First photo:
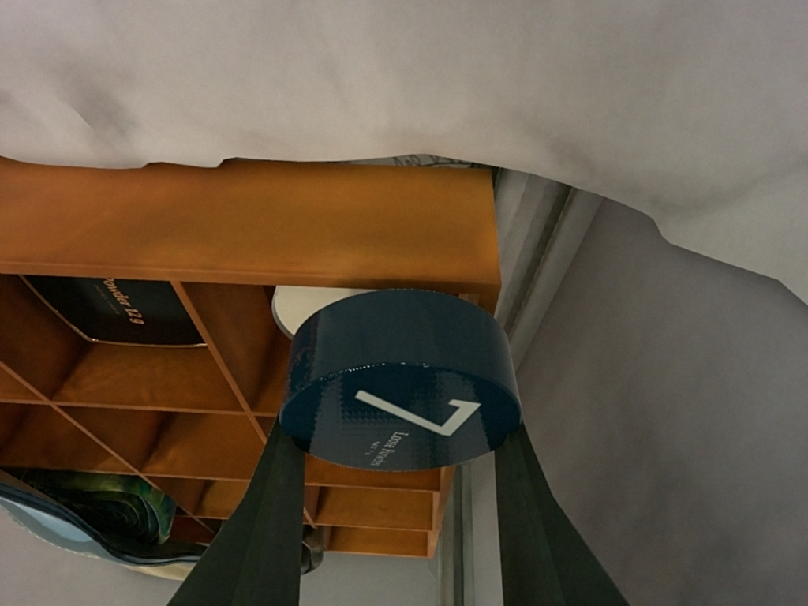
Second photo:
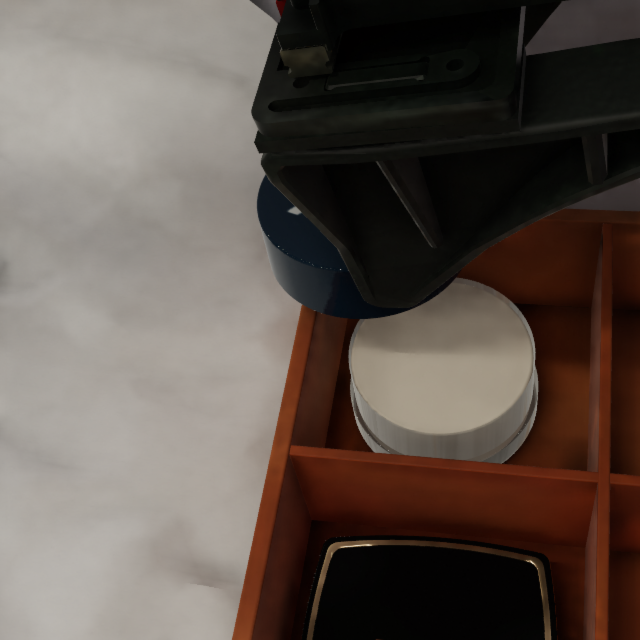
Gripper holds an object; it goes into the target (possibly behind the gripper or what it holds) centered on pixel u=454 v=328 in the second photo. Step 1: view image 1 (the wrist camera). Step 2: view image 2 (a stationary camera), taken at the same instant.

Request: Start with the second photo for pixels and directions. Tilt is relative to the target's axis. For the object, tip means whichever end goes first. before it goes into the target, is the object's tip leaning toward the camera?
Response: yes
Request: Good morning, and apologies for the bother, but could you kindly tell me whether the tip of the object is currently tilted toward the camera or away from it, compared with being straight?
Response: Toward
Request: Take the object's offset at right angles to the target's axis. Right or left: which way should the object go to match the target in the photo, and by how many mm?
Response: Right, 21.5 mm
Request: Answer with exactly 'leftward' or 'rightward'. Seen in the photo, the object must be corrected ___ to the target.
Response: rightward
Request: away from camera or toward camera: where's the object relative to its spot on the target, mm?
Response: away from camera, 24.9 mm
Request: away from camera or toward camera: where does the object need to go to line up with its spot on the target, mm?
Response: toward camera, 24.9 mm
